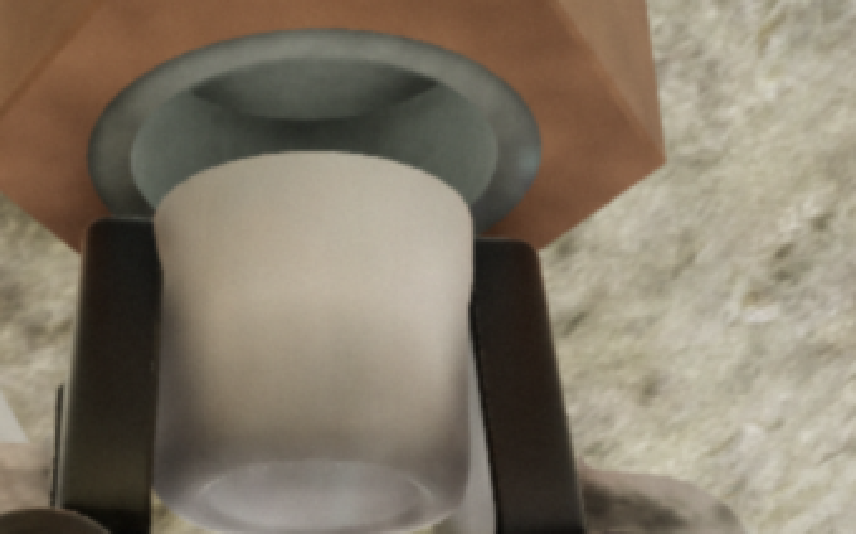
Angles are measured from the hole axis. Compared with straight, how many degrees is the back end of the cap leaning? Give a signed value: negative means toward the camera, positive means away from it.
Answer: +5°
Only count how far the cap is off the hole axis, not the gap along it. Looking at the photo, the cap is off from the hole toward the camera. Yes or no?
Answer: No
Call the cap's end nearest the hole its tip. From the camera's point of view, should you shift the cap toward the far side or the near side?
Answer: The near side
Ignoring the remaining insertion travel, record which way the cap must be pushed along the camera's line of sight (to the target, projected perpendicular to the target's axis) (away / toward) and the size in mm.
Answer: Toward, 4.9 mm
